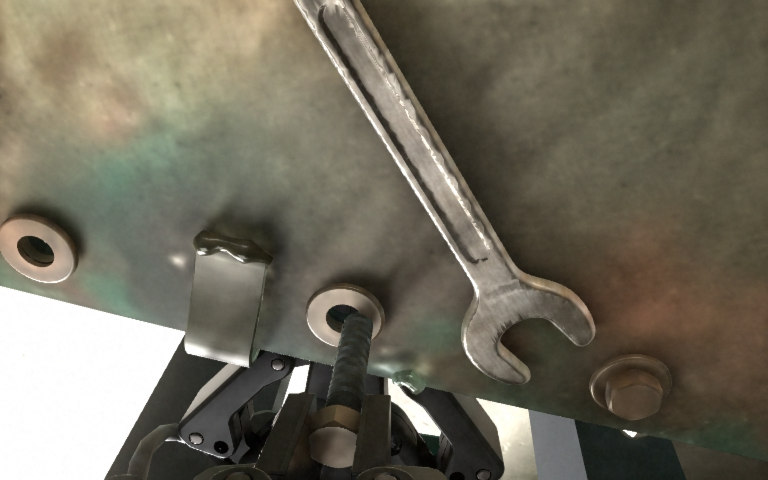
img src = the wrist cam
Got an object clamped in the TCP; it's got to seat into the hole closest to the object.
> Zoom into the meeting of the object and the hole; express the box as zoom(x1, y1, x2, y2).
zoom(300, 270, 430, 400)
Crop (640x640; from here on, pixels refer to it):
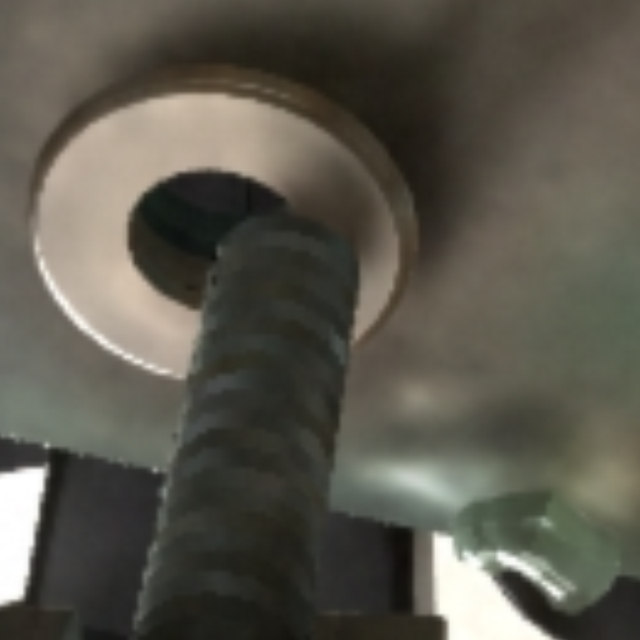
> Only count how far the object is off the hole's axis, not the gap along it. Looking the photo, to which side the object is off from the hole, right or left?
Right
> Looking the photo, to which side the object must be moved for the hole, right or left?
Left
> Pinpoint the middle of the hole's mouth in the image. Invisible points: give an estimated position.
x=217, y=242
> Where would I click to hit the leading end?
x=287, y=265
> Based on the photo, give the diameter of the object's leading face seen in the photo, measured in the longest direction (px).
149
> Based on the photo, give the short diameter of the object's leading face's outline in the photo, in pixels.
116
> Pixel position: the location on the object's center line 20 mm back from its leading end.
x=246, y=492
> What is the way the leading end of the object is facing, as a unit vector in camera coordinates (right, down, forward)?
[0.08, -0.52, 0.85]
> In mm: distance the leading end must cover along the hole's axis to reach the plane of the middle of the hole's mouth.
0.4 mm
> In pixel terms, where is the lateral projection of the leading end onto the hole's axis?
x=216, y=246
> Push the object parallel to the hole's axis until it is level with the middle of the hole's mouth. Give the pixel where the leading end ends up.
x=288, y=261
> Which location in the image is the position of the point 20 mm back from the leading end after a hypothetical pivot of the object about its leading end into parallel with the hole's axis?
x=242, y=492
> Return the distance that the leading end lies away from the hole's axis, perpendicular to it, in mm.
4.4
